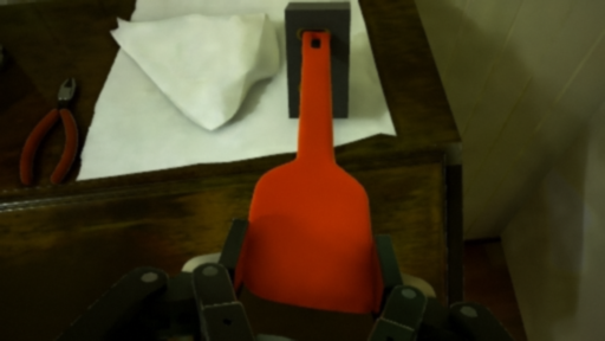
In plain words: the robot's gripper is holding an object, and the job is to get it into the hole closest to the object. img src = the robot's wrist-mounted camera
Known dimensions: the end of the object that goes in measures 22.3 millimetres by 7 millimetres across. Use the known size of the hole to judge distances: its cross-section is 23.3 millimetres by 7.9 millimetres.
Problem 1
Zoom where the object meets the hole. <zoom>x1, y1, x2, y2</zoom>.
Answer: <zoom>240, 0, 360, 120</zoom>
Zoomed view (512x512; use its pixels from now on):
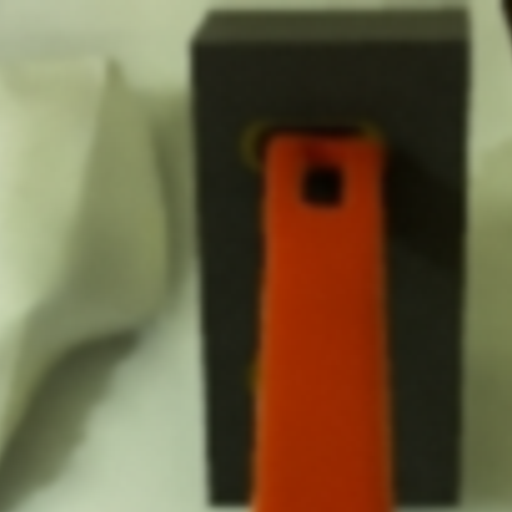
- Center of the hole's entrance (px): (312, 147)
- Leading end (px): (325, 149)
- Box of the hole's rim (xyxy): [253, 126, 372, 168]
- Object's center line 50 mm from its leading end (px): (324, 269)
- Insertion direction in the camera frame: [0.08, -0.49, 0.87]
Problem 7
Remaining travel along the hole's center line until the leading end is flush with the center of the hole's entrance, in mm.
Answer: Unclear when looking along the axis: about 0 to 20 mm. A side view would help.
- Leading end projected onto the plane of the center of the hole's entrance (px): (326, 145)
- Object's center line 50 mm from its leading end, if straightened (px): (310, 219)
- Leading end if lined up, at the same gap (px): (311, 152)
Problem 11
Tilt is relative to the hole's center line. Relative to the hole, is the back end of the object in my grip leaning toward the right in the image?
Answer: Yes
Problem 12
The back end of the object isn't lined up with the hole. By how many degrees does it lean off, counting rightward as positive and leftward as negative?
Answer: +3°
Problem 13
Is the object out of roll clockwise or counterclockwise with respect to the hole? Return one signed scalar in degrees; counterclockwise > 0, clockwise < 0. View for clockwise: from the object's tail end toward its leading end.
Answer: -4
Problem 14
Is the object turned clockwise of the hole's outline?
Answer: Yes.
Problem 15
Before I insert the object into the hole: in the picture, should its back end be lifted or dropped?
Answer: Lifted
